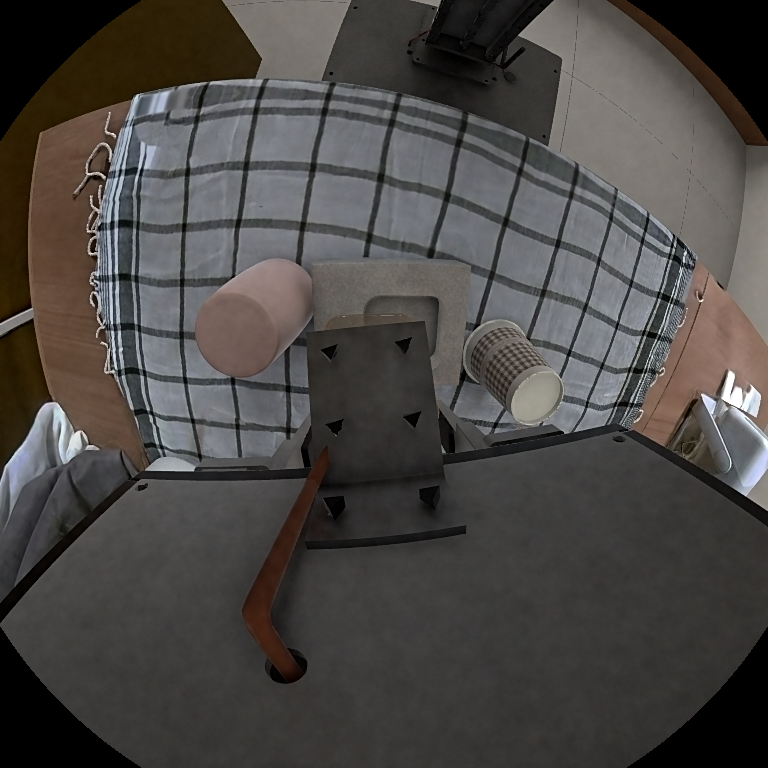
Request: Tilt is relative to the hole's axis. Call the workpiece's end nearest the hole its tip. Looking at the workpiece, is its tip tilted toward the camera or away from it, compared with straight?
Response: toward

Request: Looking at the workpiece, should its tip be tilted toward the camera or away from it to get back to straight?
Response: away

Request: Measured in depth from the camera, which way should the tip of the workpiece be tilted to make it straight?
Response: Away from the camera

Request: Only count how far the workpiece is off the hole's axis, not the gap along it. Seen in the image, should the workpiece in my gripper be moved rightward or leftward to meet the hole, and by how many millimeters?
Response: Rightward, 28.1 mm

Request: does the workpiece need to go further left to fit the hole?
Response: no
